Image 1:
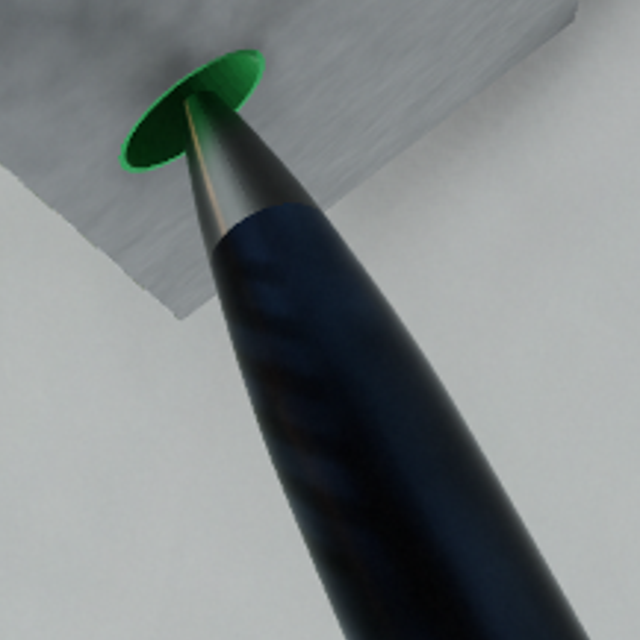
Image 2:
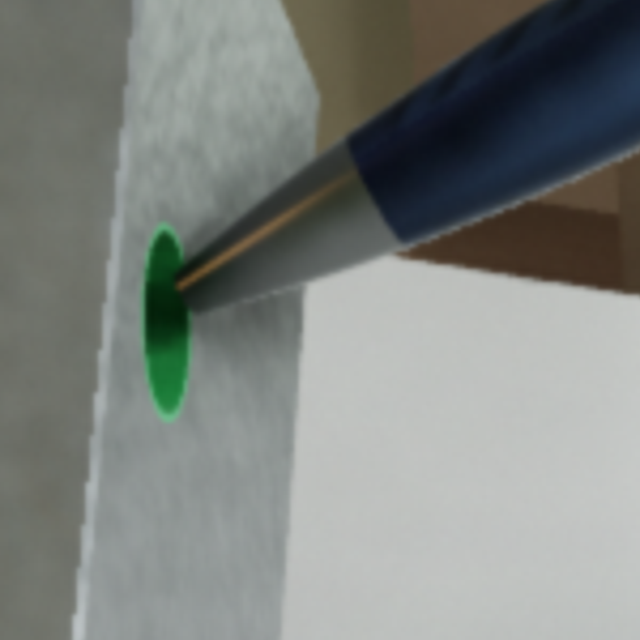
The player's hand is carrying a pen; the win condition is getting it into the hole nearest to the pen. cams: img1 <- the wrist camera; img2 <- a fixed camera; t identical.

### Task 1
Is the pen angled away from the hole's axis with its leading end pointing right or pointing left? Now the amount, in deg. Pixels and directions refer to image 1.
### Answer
Right, 9°
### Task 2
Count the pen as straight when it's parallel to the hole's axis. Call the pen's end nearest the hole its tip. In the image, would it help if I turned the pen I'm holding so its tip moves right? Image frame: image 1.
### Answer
No
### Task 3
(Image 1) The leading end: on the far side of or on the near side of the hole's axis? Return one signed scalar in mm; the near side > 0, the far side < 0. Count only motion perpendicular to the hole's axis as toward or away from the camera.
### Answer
2
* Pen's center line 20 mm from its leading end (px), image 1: [301, 312]
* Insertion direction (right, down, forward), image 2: [-0.97, 0.02, 0.26]
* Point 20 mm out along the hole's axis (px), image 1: [359, 325]
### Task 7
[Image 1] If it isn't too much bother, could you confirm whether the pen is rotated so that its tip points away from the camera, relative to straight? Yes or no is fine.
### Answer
Yes
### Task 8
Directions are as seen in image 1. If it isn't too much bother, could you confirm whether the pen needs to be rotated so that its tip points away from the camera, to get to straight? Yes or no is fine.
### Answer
No
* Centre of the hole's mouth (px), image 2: [167, 322]
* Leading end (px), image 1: [201, 107]
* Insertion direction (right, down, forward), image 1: [-0.58, -0.78, 0.21]
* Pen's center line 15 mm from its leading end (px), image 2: [386, 186]
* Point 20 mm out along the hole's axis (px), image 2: [471, 315]
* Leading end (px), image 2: [185, 294]
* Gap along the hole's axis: 1 mm
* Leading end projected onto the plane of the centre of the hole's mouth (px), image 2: [172, 294]
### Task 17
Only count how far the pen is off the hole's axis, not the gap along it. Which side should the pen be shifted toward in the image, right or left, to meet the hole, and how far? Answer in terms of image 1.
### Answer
Left, 1 mm
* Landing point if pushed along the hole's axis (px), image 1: [193, 98]
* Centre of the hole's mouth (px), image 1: [192, 112]
